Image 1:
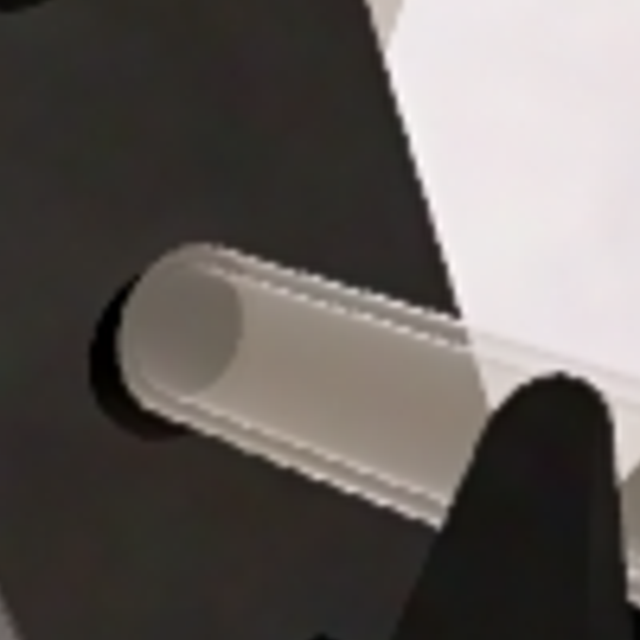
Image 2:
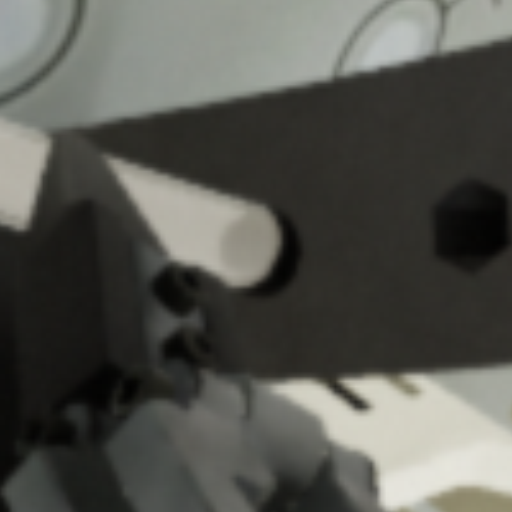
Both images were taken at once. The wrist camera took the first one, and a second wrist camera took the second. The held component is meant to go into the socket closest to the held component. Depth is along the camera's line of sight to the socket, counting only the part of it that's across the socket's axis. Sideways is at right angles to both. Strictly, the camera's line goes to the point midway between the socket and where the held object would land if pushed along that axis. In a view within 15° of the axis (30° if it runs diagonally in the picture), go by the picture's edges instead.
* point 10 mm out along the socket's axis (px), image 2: (219, 250)
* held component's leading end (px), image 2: (245, 245)
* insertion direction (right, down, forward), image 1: [-0.57, -0.22, 0.79]
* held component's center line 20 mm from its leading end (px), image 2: (156, 220)

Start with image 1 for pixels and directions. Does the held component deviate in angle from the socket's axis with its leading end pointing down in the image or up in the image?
down

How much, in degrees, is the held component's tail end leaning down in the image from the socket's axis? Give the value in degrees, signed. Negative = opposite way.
-6

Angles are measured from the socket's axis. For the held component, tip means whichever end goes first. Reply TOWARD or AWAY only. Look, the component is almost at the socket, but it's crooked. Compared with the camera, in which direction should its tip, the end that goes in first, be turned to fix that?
AWAY

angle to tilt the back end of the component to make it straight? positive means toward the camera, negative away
+5°
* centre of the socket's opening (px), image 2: (263, 252)
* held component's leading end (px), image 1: (189, 331)
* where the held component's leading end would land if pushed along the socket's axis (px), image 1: (176, 324)
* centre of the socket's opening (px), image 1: (171, 351)
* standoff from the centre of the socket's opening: 2.0 mm
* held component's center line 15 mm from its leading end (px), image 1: (322, 378)
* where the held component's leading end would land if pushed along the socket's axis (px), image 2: (253, 246)

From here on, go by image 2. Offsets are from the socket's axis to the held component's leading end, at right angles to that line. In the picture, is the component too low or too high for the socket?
It's too high in the picture.

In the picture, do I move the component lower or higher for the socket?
Move it lower in the picture.
